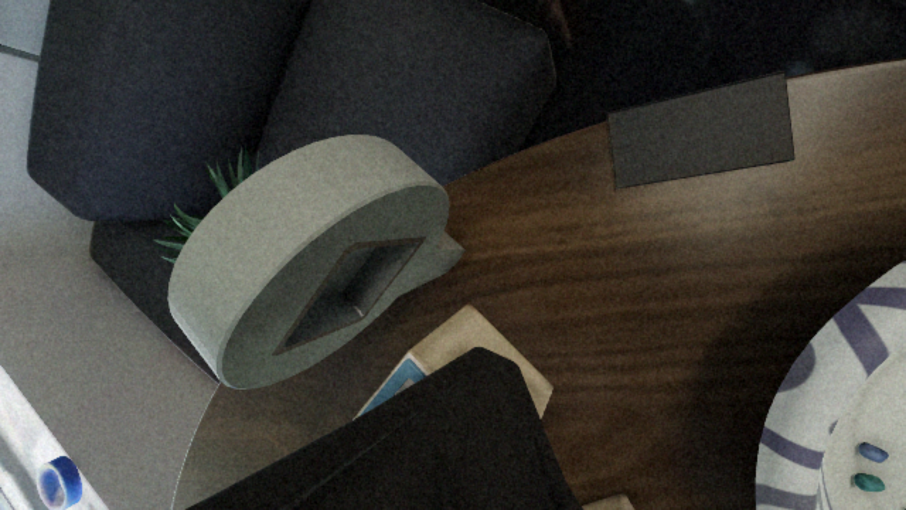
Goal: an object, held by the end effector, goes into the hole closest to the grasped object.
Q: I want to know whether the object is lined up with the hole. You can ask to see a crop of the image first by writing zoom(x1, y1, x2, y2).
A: zoom(130, 110, 490, 470)
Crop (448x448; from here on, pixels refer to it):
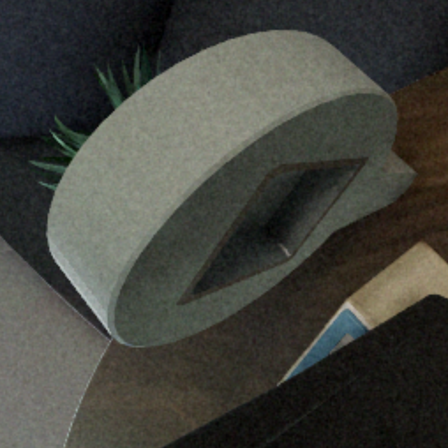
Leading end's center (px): (350, 311)
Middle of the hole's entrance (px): (283, 223)
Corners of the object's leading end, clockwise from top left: (338, 304), (423, 237), (357, 315), (265, 396)
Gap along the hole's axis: 22.0 mm
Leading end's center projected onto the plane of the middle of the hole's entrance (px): (277, 233)
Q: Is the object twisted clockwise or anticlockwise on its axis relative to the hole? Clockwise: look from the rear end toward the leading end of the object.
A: Anticlockwise
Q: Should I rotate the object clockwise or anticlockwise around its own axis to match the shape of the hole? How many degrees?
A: 10° clockwise
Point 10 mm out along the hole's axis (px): (316, 258)
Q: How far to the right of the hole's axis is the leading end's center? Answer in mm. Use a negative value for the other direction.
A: -2.2
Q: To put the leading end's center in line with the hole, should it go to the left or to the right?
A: Right
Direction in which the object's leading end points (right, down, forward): [-0.71, -0.67, 0.21]
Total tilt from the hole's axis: 1°
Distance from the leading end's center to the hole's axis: 3.0 mm
